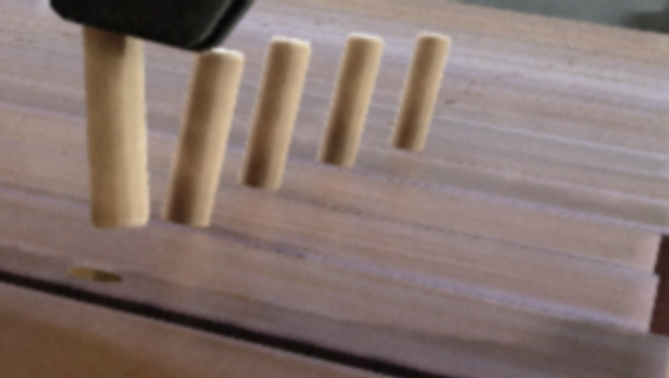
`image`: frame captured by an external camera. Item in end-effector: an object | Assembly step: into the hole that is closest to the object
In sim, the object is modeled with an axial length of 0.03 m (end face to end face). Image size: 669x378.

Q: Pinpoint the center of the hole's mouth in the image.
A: [94, 274]
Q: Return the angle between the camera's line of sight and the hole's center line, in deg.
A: 78
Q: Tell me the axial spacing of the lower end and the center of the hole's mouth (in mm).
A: 4.1
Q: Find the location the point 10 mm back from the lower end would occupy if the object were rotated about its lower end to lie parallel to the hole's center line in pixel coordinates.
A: [140, 123]
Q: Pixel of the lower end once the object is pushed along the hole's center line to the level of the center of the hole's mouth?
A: [111, 268]
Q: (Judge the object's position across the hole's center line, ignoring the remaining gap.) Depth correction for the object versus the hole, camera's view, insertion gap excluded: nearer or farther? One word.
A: nearer
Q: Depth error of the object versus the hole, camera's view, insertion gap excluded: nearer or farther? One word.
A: farther
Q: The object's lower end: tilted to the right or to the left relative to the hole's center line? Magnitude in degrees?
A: 14° right
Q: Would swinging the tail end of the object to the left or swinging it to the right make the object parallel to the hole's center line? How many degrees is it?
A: 14° right
